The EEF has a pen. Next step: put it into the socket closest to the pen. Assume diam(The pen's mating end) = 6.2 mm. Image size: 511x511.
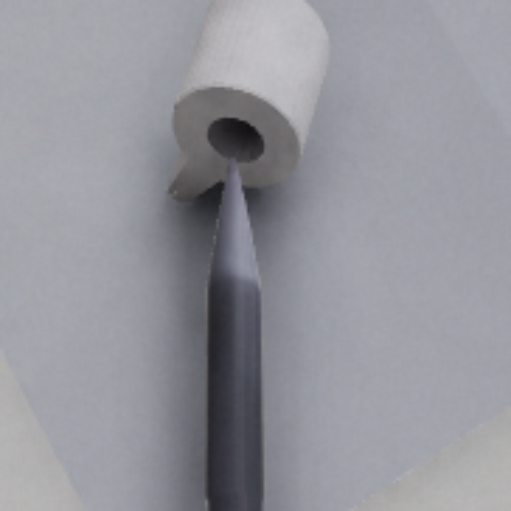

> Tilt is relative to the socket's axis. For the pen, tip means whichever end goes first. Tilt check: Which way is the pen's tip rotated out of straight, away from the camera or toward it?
The tip is rotated 3° away from the camera.
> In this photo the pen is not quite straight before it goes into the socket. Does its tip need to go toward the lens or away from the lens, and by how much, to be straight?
Toward the lens, 3°
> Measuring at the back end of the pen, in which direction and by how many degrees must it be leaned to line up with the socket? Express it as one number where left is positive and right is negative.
+15°
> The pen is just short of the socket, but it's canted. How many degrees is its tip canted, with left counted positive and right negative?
+15°
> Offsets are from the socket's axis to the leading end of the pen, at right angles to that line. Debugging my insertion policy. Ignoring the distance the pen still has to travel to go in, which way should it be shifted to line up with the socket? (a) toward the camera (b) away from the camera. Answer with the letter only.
a
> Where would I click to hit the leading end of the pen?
(232, 158)
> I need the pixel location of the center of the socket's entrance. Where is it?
(235, 140)
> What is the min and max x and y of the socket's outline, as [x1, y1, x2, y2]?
[207, 117, 264, 162]
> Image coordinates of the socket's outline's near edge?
(242, 119)
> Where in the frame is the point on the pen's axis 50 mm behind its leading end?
(235, 435)
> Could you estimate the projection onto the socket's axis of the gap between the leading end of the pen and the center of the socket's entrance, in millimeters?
1.9 mm
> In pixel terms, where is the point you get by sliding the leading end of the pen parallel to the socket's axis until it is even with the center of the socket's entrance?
(235, 149)
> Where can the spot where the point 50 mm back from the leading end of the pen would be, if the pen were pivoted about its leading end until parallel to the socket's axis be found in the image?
(149, 425)
